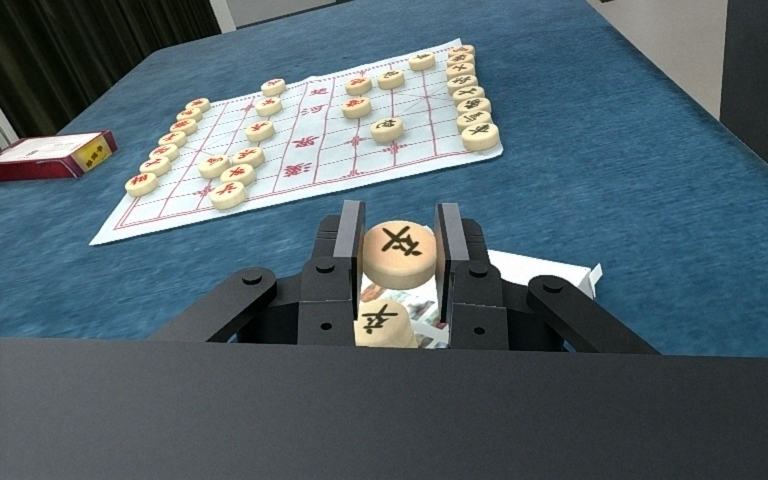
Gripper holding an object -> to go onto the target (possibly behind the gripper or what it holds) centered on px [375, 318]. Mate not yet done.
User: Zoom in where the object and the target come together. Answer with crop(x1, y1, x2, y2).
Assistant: crop(300, 170, 600, 470)
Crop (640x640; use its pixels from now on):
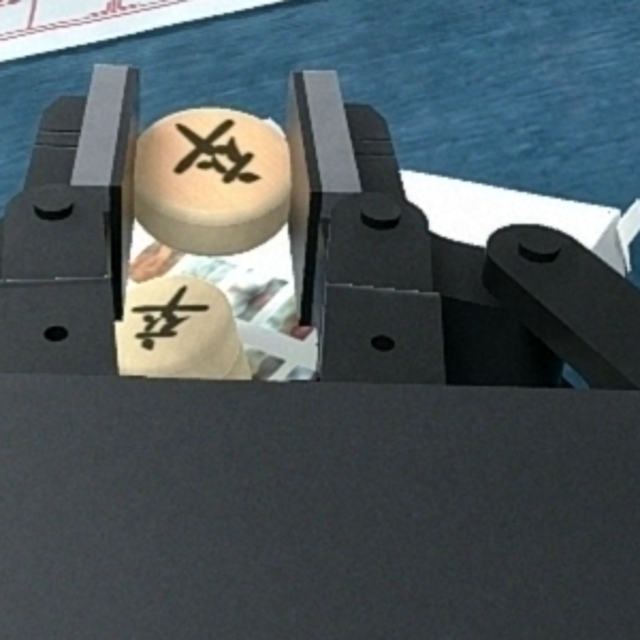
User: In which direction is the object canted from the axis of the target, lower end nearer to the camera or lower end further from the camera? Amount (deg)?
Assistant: Further, 11°
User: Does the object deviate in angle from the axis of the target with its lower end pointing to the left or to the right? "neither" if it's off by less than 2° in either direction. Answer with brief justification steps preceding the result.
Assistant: Lower end at (210, 203)
10 mm back along its center line: (212, 155)
If it were straight, that would be at (196, 151)
The difference has a component of 14.5 px to the right
At about 6.6 px/mm, that's 14.5 / 6.6 = 2.2 mm
Its top leans asin(2.2 / 10) = 13° that way, so its lower end points to the left
Answer: Left
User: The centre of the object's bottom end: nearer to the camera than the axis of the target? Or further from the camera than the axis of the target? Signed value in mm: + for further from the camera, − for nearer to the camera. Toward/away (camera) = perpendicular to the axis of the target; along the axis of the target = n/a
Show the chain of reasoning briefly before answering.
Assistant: Lower end at (210, 203), target at (160, 317)
Gap along the axis ≈ 31.8 mm
Pushed straight on, it lands at (253, 350)
Its miss has a component of 59.4 px nearer to the camera
Scale that way ≈ 3.77 px/mm
Offset = 59.4 / 3.77 = 15.8 mm
Answer: -15.8
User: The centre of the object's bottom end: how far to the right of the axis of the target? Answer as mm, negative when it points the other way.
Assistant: +13.6
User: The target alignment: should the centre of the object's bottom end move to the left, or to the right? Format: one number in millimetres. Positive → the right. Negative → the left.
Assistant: -13.6
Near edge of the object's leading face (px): (227, 261)
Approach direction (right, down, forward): [0.24, 0.81, 0.54]
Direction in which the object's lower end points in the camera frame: [-0.01, 0.75, 0.66]
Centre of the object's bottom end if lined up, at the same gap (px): (113, 176)
